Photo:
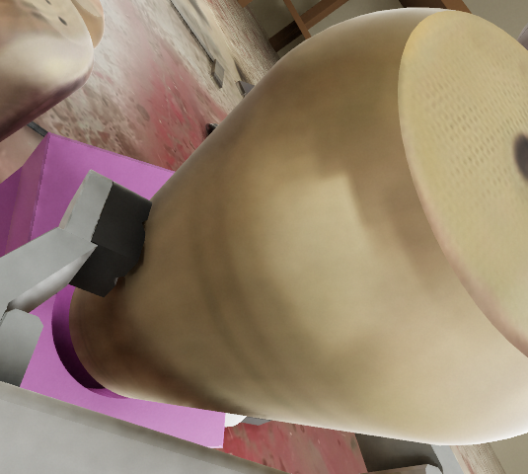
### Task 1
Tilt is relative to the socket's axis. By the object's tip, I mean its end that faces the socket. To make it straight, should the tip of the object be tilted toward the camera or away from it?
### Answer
The tip should be tilted 4° toward the camera.
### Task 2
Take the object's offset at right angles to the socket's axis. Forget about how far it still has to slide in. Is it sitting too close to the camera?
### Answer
Yes
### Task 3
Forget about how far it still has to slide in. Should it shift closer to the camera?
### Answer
No
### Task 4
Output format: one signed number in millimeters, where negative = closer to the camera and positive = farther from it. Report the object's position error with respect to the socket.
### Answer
-3.7
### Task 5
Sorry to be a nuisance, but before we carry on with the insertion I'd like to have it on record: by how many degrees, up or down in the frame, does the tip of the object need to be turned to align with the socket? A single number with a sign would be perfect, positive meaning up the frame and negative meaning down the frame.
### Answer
+8°
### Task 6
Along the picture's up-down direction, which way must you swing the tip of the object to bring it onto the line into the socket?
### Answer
Upward
